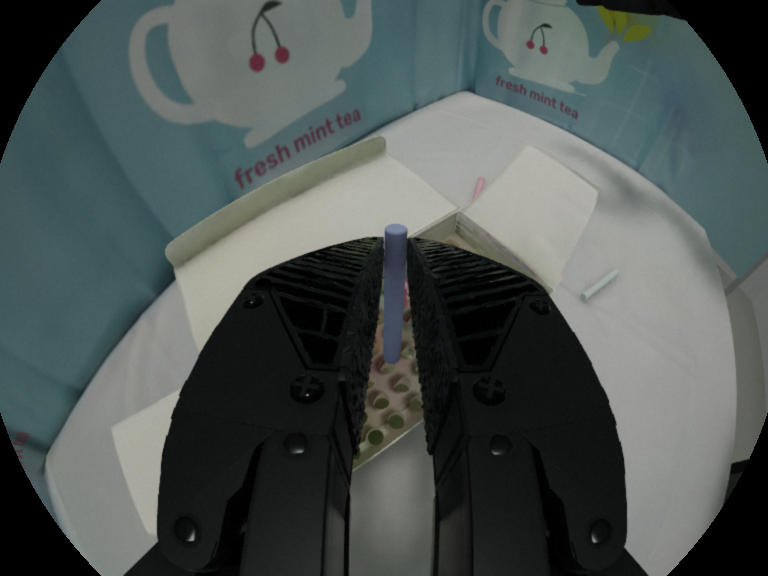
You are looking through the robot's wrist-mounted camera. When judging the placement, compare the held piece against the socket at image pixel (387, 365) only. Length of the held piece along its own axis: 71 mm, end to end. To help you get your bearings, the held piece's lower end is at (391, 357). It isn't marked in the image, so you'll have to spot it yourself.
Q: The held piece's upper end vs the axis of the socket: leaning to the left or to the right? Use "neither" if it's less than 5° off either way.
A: neither
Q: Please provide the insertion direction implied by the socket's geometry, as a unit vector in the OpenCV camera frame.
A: [0.02, 0.53, 0.85]
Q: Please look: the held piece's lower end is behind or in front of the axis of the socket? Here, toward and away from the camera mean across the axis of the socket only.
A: behind
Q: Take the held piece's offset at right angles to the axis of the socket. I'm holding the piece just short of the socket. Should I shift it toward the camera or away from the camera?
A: I should shift it toward the camera.
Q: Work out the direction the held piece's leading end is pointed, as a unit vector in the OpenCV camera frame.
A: [0.00, 0.78, 0.62]
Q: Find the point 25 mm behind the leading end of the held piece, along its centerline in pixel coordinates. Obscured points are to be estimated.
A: (393, 322)
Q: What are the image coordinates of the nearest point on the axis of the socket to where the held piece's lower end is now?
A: (387, 364)
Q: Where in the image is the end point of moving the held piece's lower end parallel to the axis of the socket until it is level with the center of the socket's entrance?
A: (391, 358)
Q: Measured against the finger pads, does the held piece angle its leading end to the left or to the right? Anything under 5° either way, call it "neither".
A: neither
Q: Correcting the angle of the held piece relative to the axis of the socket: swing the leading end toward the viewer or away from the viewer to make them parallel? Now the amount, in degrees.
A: 19° away
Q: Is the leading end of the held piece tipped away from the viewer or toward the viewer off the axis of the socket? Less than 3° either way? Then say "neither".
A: toward
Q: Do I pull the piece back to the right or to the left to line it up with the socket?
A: left
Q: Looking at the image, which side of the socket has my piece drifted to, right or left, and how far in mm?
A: Right, 2.4 mm
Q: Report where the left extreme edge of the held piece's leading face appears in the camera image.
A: (383, 357)
